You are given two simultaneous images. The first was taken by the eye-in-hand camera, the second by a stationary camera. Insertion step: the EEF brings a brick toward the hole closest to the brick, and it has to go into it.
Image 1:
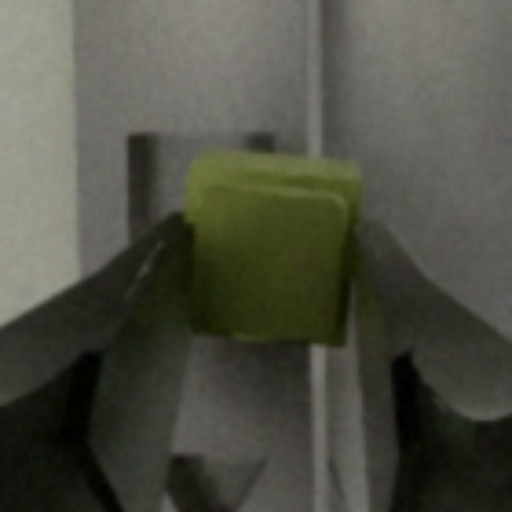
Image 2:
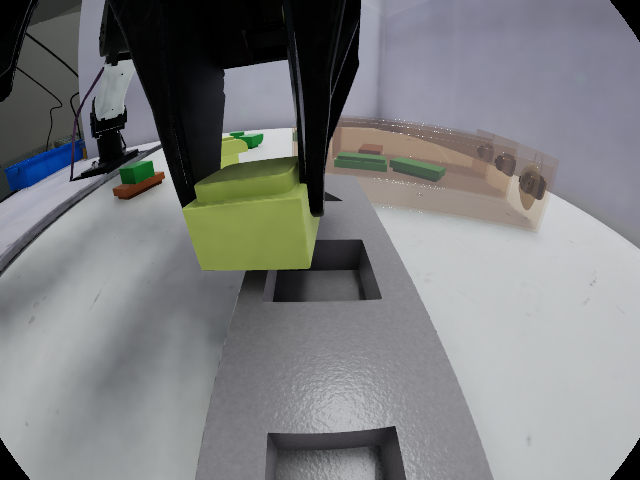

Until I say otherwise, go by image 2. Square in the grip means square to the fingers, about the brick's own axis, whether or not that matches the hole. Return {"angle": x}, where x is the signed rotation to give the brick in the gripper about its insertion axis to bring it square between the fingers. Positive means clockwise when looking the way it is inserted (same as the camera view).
{"angle": -5}
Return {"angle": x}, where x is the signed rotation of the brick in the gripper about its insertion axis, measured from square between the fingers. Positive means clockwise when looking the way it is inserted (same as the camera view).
{"angle": 5}
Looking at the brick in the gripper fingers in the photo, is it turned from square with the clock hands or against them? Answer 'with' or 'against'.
with
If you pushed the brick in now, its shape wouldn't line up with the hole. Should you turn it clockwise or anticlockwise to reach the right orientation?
Turn it anticlockwise.
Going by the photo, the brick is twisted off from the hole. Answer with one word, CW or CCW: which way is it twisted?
CW
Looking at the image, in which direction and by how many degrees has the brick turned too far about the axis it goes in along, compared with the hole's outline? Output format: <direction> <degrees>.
clockwise 7
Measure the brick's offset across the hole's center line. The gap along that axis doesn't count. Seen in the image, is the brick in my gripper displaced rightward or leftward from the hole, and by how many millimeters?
Leftward, 17 mm
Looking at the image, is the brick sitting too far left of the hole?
Yes
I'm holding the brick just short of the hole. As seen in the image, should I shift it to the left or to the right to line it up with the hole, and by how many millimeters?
To the right, 17 mm
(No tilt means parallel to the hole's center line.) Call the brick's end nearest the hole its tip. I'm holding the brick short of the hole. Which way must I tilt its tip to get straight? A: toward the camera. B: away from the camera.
B
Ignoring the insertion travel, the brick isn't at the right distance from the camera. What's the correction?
Bring it closer to the camera.
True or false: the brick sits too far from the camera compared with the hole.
True
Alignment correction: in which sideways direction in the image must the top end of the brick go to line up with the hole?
Right
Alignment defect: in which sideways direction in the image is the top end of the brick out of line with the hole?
Left
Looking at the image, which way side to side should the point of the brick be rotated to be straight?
Left
